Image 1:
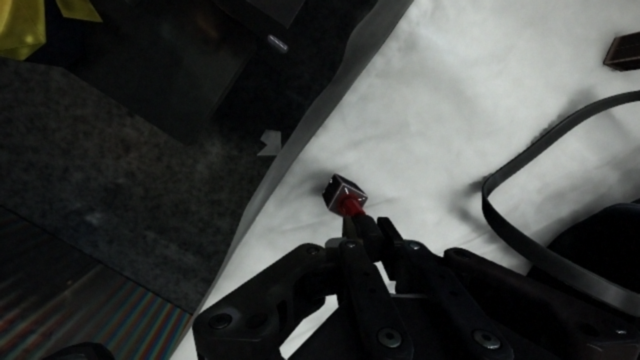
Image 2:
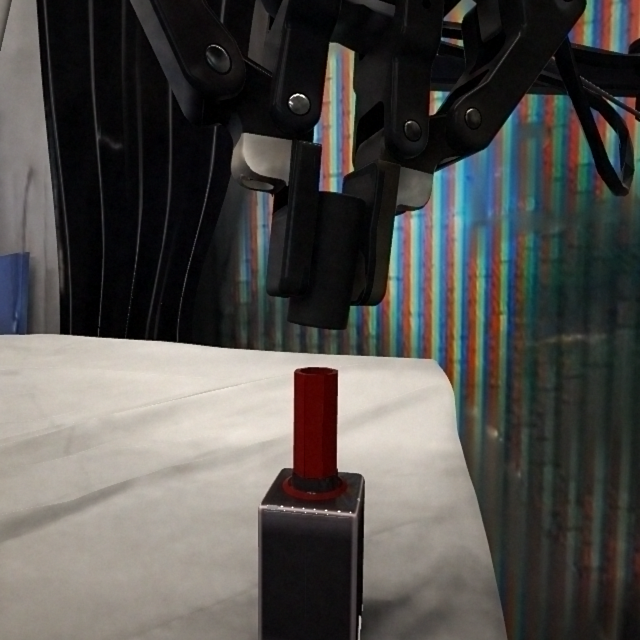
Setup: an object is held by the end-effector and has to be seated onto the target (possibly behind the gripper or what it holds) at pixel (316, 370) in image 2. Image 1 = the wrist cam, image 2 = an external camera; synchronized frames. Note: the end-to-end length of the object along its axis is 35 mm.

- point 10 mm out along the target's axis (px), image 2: (316, 334)
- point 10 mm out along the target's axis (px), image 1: (362, 224)
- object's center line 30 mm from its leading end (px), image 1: (371, 245)

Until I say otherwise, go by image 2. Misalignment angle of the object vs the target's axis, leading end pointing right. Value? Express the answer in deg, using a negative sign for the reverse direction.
-9

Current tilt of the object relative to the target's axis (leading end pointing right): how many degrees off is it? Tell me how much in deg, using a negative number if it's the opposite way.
-9
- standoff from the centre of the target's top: 12.7 mm
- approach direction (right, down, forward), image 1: [-0.12, -0.23, 0.96]
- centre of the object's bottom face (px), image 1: (363, 226)
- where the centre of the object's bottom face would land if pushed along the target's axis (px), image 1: (358, 219)
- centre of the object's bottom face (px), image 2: (316, 324)

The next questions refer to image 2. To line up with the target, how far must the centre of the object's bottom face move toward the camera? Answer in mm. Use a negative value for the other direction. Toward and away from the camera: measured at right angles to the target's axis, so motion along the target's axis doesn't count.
+0.4
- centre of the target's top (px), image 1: (358, 218)
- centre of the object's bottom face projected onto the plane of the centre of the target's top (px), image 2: (316, 370)
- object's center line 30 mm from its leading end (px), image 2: (332, 215)

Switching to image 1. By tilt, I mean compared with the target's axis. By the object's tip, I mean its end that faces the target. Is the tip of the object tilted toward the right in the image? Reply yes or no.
yes
